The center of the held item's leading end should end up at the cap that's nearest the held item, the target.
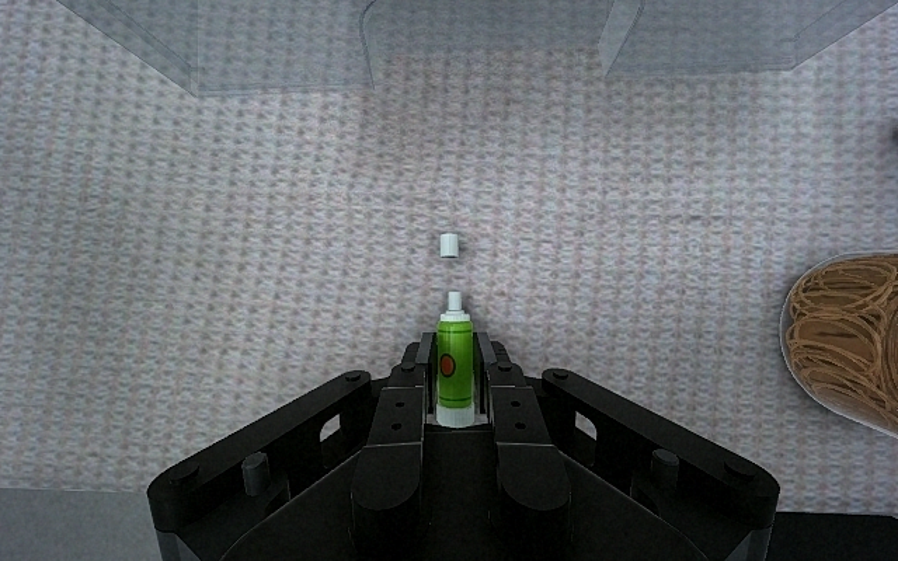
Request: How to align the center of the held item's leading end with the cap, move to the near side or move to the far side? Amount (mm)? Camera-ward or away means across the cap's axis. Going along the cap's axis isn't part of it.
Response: Can't tell exactly from this view: somewhere between 13.0 mm to the near side and 13.0 mm to the far side. I'd look again from closer, or from another side.

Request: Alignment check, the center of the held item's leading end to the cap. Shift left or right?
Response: Left

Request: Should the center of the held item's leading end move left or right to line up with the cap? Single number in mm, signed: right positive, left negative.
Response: -2.6

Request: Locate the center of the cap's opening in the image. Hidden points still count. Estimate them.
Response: (449, 256)

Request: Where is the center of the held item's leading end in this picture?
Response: (454, 292)

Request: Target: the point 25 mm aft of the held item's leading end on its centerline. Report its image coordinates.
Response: (455, 341)

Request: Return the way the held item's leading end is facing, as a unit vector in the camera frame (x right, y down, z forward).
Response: [-0.01, -1.00, 0.04]

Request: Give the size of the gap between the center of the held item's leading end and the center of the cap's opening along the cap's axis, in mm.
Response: 18.1

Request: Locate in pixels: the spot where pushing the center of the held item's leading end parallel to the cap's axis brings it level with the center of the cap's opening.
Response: (454, 256)
